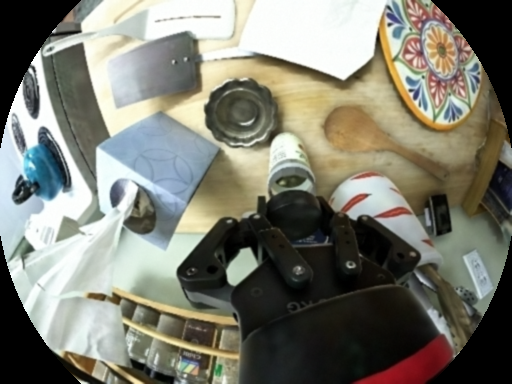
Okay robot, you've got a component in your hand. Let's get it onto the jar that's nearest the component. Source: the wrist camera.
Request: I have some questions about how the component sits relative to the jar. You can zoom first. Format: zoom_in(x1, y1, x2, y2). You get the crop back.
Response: zoom_in(240, 130, 350, 240)
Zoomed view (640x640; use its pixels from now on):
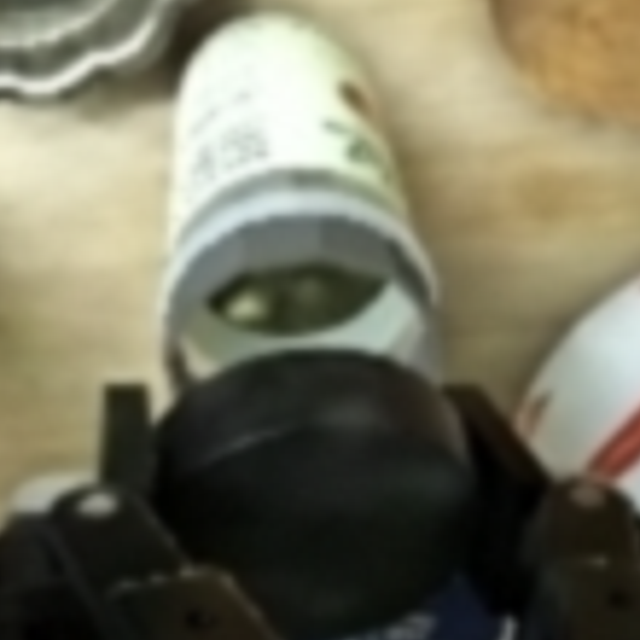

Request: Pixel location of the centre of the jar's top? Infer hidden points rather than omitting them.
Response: [304, 369]

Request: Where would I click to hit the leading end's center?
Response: [300, 475]

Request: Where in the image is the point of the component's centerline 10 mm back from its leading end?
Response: [309, 524]

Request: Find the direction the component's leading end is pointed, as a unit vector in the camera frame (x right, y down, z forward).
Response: [0.01, -0.64, 0.77]

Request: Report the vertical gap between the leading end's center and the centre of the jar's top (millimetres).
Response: 14.8

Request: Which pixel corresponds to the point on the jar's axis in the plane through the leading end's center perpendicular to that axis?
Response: [310, 431]

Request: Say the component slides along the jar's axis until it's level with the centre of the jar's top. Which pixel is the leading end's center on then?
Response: [295, 413]

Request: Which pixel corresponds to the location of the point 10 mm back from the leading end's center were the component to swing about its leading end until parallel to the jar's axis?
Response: [304, 522]

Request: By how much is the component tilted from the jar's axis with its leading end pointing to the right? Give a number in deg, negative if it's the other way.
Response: -4.4

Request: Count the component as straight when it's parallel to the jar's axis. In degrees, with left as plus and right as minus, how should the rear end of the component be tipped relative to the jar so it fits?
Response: +4.4°

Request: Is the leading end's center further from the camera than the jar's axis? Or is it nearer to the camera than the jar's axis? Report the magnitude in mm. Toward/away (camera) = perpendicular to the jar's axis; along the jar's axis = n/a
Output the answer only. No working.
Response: 8.9 mm further

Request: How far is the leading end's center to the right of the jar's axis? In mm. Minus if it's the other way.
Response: -2.1

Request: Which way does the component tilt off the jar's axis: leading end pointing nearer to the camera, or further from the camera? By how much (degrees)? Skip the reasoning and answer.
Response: 2.5 degrees nearer

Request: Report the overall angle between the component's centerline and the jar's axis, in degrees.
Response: 5.1
